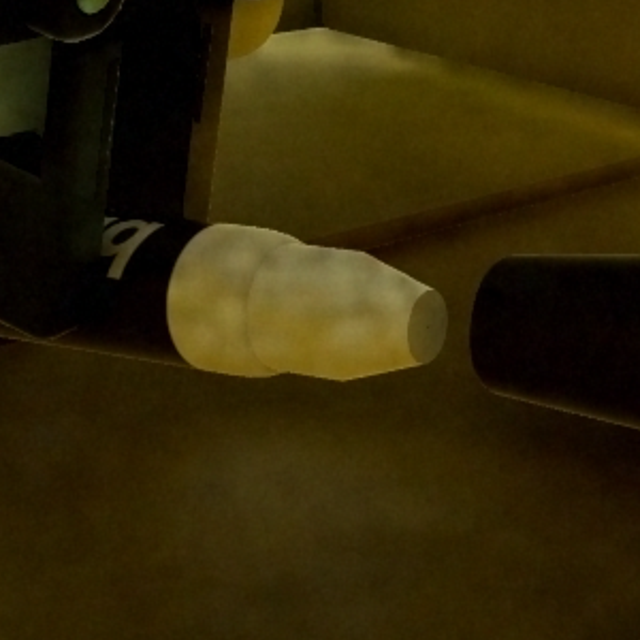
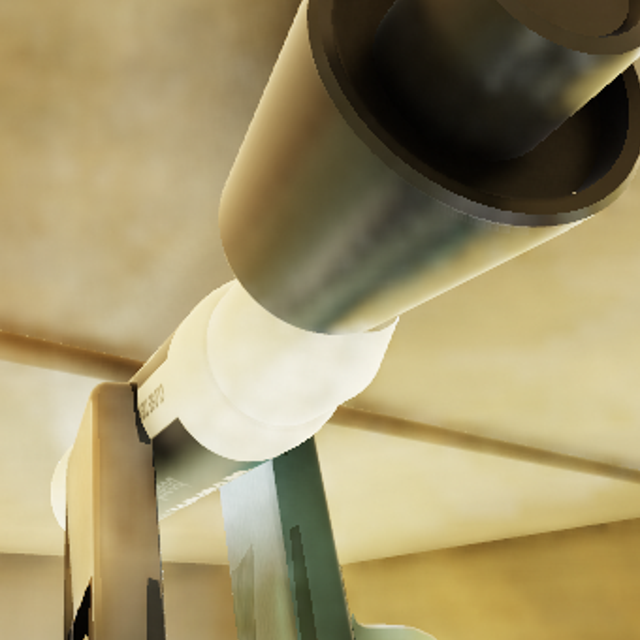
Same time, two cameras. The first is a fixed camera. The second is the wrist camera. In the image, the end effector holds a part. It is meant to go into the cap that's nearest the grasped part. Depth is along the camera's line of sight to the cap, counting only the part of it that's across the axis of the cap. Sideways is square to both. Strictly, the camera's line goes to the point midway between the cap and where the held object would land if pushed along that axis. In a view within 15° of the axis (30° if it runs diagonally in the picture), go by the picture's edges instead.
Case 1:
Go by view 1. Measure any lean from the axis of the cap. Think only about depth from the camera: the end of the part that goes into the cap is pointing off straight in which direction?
Toward the camera

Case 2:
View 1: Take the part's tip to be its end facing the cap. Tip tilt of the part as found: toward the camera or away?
As found, the tip is tilted 2° toward the camera.

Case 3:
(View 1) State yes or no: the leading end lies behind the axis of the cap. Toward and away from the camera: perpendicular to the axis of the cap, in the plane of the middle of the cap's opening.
No

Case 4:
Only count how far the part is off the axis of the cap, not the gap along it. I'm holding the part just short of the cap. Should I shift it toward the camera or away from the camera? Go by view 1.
I should shift it away from the camera.

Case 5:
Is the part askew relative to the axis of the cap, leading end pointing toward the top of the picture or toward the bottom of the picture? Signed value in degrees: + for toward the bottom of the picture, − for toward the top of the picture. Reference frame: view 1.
1

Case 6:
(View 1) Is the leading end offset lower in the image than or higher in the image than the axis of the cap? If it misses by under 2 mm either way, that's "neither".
neither
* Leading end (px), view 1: (427, 326)
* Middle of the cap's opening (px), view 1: (504, 323)
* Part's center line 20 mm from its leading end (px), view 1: (278, 305)
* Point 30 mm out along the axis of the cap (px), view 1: (279, 295)
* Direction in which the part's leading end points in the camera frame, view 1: [0.89, 0.10, -0.43]
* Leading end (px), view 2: (359, 282)
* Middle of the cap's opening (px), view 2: (318, 233)
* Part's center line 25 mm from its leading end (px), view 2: (255, 366)
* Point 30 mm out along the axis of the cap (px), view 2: (210, 350)
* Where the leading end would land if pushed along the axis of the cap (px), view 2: (392, 253)
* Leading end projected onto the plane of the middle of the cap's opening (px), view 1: (478, 333)

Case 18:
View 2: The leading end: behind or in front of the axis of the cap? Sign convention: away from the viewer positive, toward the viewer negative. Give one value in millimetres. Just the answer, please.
3.5

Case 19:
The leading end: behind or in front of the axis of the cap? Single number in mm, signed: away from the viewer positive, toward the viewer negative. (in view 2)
3.5

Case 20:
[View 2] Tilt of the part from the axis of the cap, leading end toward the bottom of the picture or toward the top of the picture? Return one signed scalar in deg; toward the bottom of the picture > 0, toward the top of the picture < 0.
1

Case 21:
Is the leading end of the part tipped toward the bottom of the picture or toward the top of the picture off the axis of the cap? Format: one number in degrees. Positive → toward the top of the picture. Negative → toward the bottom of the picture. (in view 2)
-1
